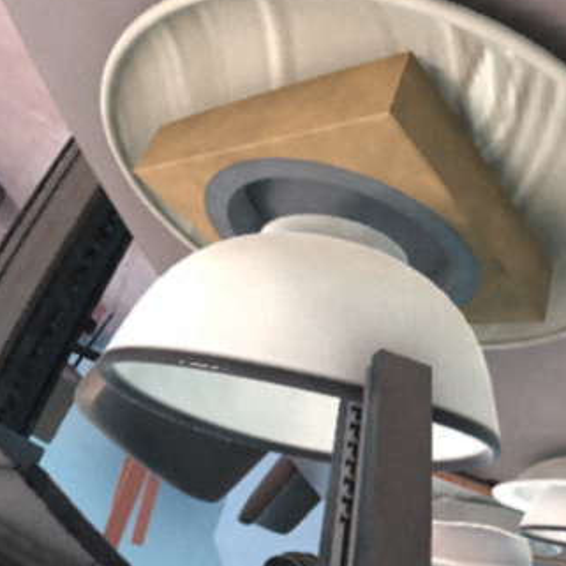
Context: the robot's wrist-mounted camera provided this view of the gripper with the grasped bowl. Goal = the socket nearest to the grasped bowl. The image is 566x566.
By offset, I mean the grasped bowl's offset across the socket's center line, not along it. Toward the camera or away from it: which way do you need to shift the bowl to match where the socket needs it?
Away
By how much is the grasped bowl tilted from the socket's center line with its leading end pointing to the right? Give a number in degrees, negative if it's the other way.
-7.3
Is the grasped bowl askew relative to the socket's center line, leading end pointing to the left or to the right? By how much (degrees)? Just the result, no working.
left, 7.3 degrees
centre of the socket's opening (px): (336, 251)
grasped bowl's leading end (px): (333, 252)
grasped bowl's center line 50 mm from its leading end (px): (300, 402)
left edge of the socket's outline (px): (226, 209)
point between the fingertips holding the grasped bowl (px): (386, 377)
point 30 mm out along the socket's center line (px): (307, 330)
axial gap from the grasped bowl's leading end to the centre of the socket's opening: 5.9 mm
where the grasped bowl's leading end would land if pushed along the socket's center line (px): (339, 236)
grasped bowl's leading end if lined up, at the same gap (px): (331, 266)
